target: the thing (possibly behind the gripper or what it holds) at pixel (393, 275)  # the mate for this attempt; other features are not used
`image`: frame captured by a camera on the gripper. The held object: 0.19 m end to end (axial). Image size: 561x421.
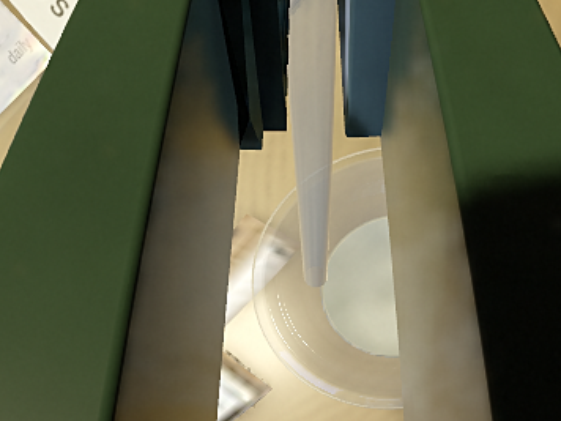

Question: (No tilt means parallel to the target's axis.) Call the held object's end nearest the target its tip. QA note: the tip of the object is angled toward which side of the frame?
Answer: Left

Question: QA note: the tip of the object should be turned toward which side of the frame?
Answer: Right

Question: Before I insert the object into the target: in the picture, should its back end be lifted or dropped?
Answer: Dropped

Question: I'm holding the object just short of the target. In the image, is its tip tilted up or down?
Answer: Down

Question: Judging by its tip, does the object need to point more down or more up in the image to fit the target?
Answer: up

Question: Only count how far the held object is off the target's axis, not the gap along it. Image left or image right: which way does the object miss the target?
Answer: Image left

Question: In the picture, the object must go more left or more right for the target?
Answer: More right

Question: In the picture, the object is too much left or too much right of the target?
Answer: Too much left
